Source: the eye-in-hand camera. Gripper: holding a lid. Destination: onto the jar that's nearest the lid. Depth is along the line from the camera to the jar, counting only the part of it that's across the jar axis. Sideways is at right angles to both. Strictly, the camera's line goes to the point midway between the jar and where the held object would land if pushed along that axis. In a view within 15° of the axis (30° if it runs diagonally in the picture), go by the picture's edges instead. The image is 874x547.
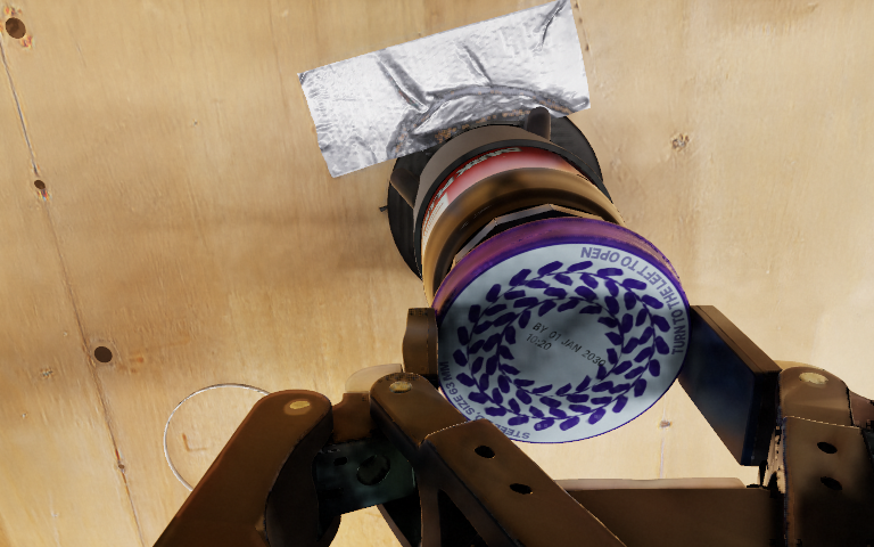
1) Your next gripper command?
Tilt the lid's rear end 5.1° to the right and 11.7° nearer to the camera, pivoting on its leading end. Shift the lid 2.4 mm further from the camera. Then slide it straight on.
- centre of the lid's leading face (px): (554, 330)
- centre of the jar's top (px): (547, 313)
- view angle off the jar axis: 25.1°
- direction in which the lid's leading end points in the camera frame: [-0.02, -0.53, 0.85]
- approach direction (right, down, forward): [-0.01, -0.33, 0.94]
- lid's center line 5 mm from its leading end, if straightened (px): (558, 338)
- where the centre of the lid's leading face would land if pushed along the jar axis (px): (543, 306)
